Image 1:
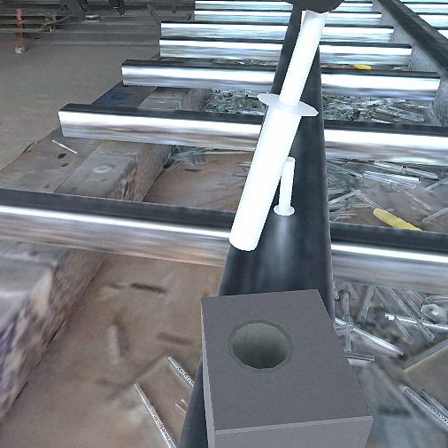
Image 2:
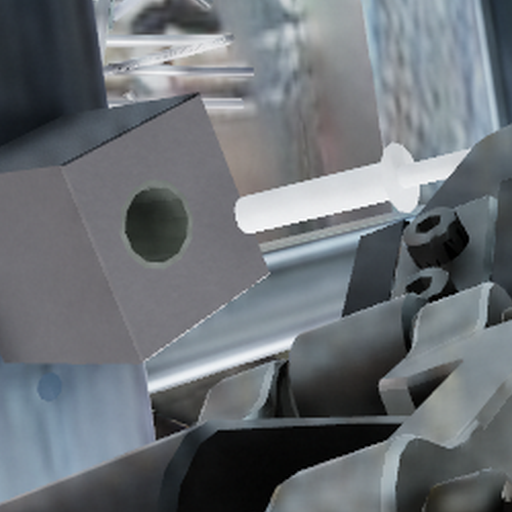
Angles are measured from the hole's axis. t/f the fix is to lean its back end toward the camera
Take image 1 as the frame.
true

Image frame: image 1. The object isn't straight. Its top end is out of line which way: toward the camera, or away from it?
away

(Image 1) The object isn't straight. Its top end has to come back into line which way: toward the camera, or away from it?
toward

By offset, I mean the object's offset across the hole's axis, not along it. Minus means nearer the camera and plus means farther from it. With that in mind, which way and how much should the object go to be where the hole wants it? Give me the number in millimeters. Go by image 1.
-0.9 mm

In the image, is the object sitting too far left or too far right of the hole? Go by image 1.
Left

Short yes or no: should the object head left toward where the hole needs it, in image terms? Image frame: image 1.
No

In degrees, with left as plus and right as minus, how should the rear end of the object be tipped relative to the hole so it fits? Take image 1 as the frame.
+13°

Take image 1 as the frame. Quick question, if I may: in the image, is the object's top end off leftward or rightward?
It is off 13° rightward.
